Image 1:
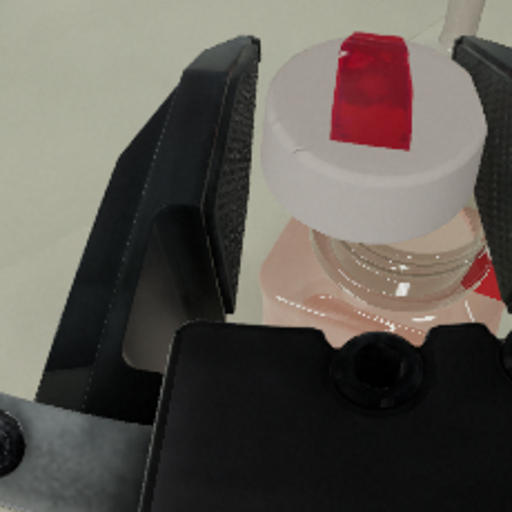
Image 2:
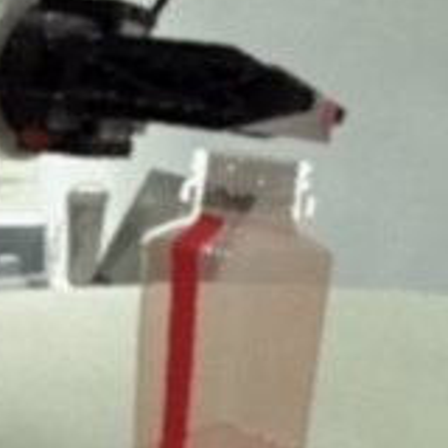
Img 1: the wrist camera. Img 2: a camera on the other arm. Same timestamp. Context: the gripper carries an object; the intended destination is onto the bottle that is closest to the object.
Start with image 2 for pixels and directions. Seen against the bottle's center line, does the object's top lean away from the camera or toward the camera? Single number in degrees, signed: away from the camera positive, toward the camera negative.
1
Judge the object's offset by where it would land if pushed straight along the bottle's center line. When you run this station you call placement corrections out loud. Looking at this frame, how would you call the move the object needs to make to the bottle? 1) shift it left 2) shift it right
1
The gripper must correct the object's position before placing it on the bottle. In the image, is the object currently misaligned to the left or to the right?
To the right
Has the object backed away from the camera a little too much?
Yes
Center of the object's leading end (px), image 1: (371, 154)
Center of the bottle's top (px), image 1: (419, 183)
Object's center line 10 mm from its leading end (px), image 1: (376, 115)
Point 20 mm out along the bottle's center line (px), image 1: (440, 110)
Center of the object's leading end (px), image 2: (269, 134)
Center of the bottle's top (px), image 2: (254, 156)
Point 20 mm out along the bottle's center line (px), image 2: (262, 97)
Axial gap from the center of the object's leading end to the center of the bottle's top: 7.7 mm
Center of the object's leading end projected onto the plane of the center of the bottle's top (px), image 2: (265, 156)
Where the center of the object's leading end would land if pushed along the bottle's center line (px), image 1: (366, 180)
